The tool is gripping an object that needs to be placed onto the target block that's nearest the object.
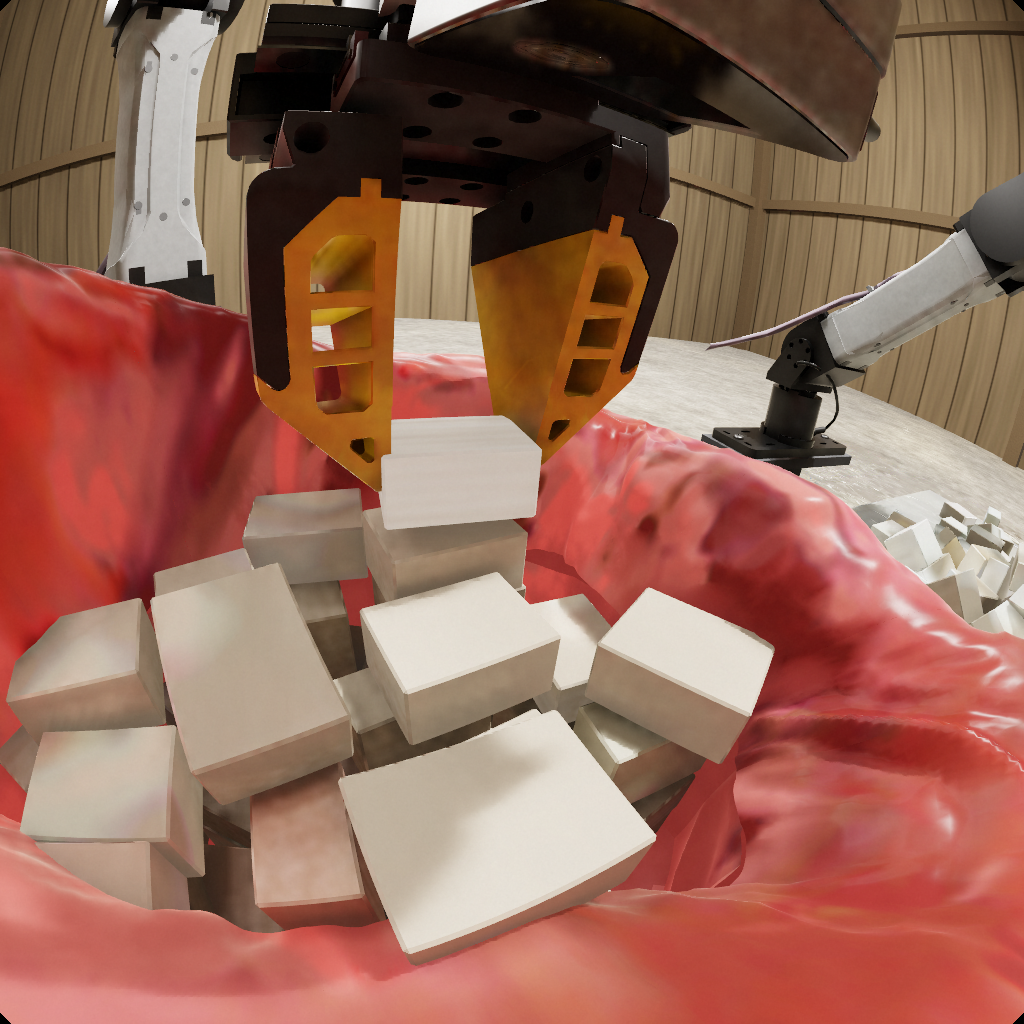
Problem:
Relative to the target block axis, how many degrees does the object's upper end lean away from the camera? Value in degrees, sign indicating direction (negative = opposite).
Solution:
1
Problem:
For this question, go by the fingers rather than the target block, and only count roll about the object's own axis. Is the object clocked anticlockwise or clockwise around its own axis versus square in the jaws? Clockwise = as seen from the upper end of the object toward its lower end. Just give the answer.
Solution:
clockwise
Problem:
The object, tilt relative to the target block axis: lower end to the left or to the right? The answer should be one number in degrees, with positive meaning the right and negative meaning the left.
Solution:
0
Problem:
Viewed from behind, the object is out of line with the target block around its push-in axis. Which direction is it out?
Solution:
Clockwise
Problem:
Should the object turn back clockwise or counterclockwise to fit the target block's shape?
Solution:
counterclockwise
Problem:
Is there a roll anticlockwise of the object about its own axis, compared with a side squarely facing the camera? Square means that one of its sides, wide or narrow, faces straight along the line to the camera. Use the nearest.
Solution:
yes
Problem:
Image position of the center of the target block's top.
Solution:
(442, 520)
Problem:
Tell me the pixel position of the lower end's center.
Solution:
(451, 499)
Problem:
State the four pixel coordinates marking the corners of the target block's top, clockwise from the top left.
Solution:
(360, 509), (480, 488), (530, 532), (392, 563)
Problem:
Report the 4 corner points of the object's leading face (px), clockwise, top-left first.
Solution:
(376, 482), (503, 474), (536, 517), (384, 531)
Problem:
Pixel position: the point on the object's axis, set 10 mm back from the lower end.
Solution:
(451, 461)
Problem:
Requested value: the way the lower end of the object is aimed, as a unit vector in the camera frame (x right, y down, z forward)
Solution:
[-0.07, 0.89, 0.45]
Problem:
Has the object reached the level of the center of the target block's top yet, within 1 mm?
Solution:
no
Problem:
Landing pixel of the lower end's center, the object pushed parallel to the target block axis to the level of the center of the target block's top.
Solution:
(450, 519)
